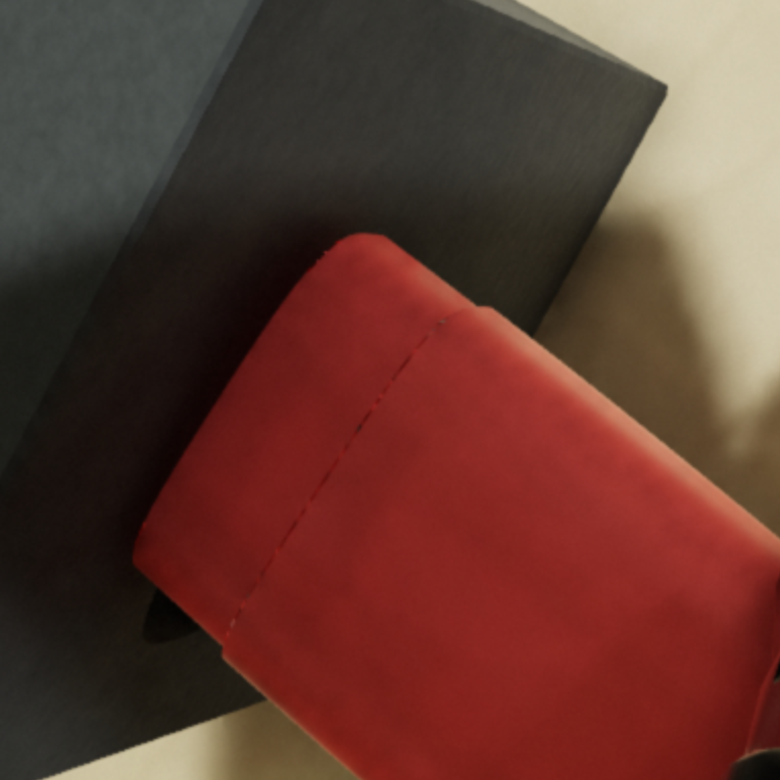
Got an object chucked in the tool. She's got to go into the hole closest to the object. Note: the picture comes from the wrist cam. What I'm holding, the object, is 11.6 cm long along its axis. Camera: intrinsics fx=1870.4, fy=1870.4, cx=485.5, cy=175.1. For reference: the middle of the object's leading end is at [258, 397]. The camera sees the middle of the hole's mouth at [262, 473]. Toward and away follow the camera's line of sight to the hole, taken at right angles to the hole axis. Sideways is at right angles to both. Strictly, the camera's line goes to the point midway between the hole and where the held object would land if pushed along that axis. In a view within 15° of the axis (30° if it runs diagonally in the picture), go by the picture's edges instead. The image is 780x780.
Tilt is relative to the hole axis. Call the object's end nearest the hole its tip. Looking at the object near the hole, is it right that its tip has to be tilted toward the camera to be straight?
No

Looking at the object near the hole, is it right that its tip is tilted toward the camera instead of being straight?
Yes

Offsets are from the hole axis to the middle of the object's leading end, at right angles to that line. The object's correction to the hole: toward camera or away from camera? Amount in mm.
Away from camera, 18 mm.

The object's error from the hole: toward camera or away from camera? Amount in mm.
Toward camera, 18 mm.

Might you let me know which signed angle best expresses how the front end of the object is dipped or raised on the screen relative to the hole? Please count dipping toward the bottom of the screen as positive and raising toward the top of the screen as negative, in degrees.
-4.4°

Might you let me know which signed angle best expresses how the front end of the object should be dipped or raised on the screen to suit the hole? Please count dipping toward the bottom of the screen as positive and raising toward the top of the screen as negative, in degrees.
+4.4°
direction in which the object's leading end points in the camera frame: [-0.76, -0.57, 0.33]
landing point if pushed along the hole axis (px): [238, 384]
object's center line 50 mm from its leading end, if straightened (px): [676, 693]
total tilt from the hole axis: 5.8 degrees
